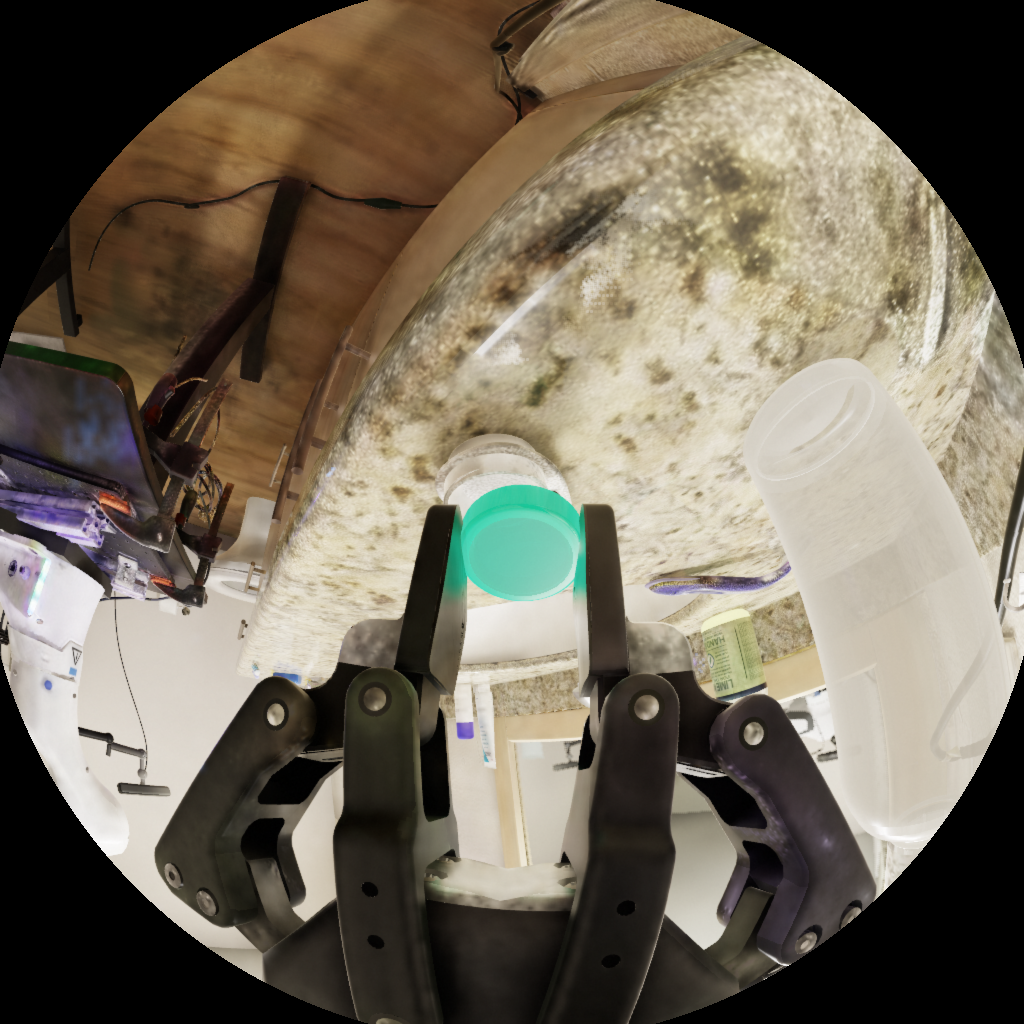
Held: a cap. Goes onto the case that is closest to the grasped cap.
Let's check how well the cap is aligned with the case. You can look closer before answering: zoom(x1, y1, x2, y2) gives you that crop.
zoom(400, 420, 630, 650)
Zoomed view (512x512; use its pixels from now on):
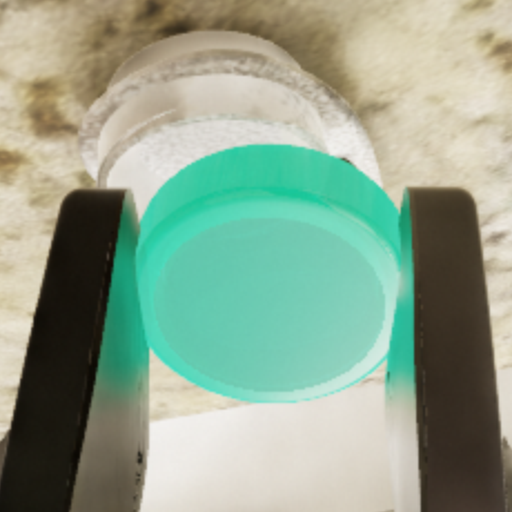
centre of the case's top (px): (215, 186)
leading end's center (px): (272, 262)
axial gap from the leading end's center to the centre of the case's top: 10.2 mm
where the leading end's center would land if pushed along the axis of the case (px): (262, 185)
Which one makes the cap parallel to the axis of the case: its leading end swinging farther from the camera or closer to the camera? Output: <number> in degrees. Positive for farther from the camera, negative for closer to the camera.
-26
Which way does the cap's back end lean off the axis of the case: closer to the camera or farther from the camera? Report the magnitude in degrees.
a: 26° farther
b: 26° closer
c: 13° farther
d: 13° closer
b
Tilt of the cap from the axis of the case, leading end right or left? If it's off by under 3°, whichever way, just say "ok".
right
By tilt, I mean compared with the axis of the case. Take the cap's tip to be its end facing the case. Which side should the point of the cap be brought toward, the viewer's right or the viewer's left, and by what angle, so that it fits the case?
The viewer's left, 8°
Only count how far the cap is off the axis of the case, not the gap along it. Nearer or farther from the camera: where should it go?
nearer
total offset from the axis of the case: 5.7 mm
